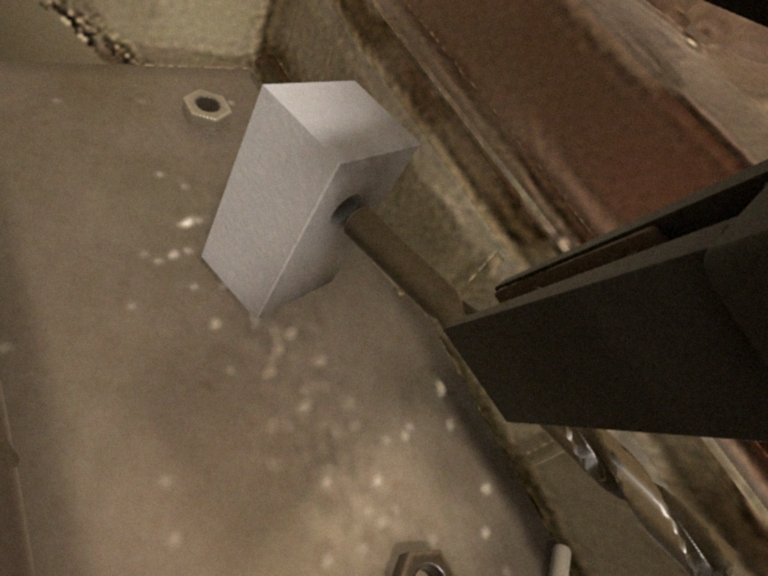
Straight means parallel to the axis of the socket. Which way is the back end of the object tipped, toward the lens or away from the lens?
Toward the lens

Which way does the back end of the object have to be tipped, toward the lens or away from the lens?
Away from the lens

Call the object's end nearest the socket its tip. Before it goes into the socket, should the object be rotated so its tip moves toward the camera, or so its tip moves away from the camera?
It should be rotated so its tip moves toward the camera.

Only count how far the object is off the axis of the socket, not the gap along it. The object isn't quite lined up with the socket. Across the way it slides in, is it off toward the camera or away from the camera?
away

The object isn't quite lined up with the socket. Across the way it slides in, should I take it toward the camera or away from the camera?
toward
